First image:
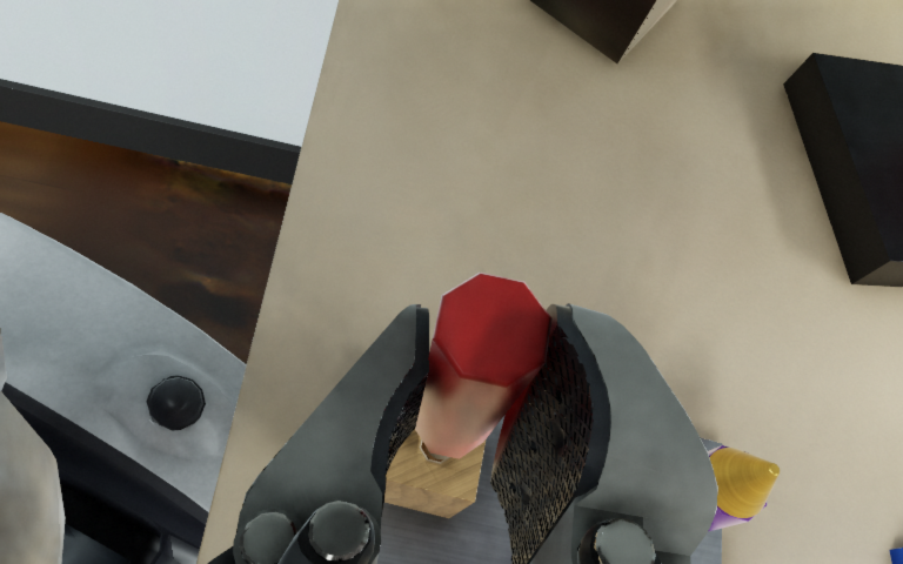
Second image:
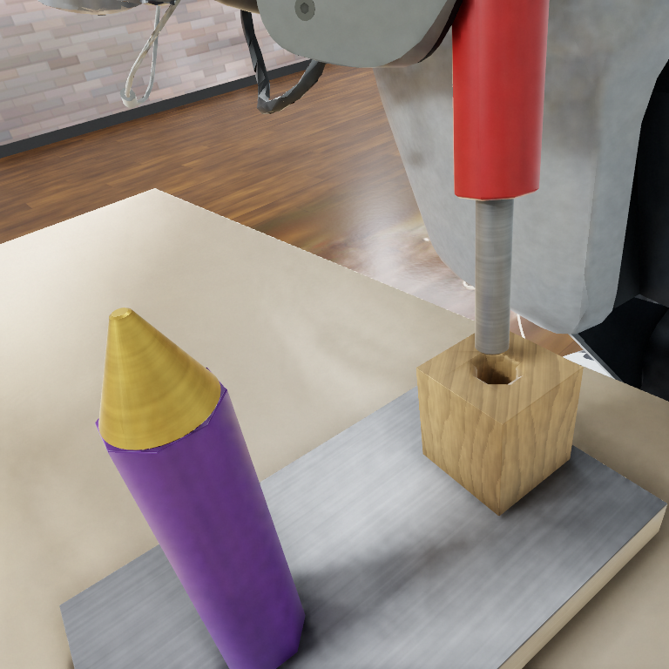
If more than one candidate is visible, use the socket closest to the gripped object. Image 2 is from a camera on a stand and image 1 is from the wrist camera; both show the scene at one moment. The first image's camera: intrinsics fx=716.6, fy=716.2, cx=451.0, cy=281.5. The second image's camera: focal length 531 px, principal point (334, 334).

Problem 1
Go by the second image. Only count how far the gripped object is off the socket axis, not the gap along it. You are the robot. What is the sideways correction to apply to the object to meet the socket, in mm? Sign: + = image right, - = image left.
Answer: +1.4 mm

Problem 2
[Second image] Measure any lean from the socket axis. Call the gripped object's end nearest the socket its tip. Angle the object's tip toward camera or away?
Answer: away

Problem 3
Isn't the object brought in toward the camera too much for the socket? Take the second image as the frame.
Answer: No
